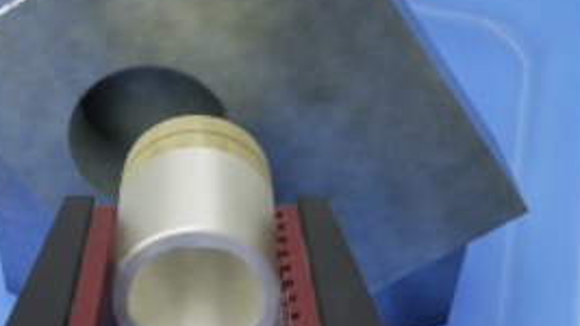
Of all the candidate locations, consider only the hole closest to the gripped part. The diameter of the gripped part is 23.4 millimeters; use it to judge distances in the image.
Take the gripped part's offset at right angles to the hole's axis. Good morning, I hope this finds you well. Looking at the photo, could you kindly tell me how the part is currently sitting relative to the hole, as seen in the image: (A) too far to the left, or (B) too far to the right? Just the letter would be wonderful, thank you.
B

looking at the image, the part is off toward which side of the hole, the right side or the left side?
the right side

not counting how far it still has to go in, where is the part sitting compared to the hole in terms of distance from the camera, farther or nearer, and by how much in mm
nearer, 2.3 mm
